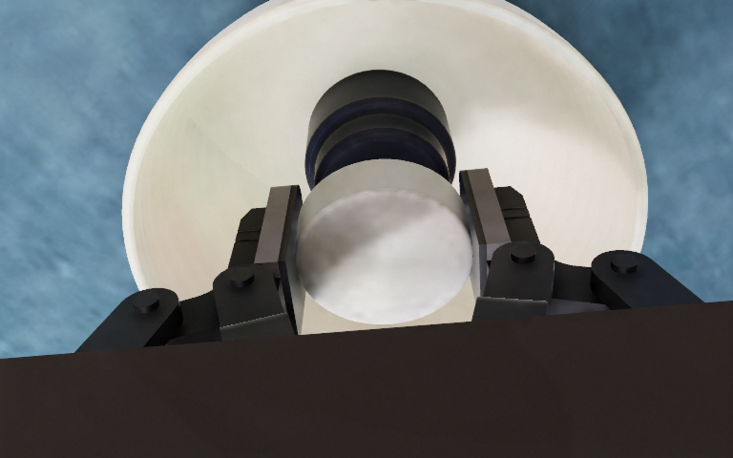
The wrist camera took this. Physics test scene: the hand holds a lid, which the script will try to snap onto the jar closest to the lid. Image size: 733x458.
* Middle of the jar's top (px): [382, 193]
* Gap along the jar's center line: 15.3 mm
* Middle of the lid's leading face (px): [382, 228]
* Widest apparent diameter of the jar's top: 135 px
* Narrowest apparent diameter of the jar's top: 113 px

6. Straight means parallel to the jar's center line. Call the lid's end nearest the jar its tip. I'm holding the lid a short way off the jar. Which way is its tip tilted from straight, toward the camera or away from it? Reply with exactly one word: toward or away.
toward

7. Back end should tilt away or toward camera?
toward
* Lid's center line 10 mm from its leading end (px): [384, 255]
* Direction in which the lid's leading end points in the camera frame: [-0.02, -0.63, 0.78]

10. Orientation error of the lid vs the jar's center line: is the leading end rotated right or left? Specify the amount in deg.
1° right

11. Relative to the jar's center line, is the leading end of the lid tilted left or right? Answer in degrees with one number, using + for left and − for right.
-1
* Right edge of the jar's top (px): [450, 187]
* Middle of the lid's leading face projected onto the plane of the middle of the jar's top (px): [380, 194]
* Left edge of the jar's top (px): [314, 198]
